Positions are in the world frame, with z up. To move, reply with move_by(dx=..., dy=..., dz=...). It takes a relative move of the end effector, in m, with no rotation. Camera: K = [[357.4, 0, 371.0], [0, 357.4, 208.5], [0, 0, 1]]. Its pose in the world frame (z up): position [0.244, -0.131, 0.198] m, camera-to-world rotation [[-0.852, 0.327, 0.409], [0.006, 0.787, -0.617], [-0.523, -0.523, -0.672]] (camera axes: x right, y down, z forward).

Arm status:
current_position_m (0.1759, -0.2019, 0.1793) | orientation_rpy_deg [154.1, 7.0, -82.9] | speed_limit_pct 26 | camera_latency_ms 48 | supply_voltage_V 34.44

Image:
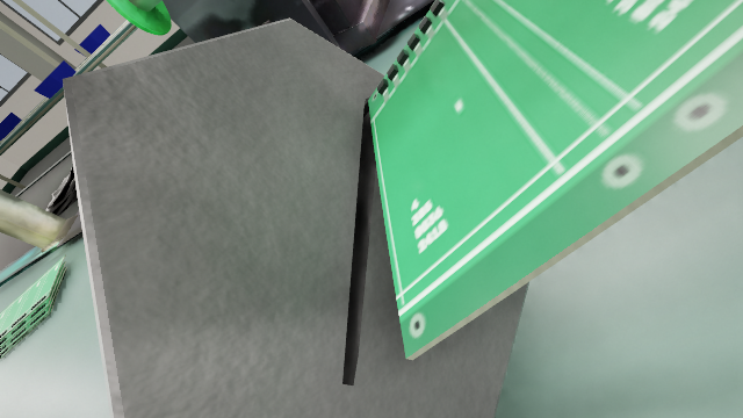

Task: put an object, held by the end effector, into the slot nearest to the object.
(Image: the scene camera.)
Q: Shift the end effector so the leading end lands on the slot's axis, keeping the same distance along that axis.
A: move_by(dx=-0.0013, dy=-0.0015, dz=-0.0024)
